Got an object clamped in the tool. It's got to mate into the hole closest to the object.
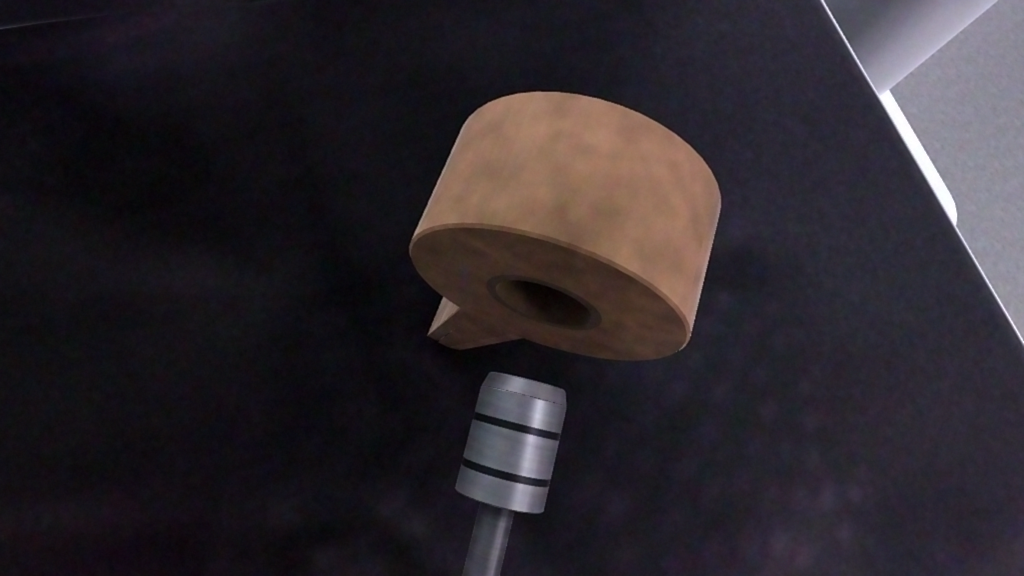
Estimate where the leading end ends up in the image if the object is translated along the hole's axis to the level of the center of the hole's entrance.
(549, 314)
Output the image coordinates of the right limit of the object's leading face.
(567, 391)
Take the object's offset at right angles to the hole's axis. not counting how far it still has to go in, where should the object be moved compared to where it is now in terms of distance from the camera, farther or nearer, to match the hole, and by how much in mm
nearer, 5.1 mm
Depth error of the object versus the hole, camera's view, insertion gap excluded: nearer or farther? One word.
farther
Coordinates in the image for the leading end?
(527, 381)
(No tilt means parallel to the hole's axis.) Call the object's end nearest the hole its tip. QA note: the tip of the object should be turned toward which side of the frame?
Right
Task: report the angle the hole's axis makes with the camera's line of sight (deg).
70
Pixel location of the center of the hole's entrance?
(542, 304)
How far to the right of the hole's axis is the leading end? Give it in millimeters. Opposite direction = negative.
2.1
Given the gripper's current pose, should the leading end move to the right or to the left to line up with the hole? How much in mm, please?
2.1 mm left
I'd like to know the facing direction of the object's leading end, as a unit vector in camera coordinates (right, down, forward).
[0.24, -0.95, 0.20]
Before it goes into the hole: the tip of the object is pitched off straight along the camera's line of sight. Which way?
Toward the lens
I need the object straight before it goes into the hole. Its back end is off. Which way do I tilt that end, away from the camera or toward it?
Toward the camera.
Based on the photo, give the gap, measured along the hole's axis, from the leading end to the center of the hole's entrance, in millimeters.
15.3
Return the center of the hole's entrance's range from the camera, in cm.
11.9 cm
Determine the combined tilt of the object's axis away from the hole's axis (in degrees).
10
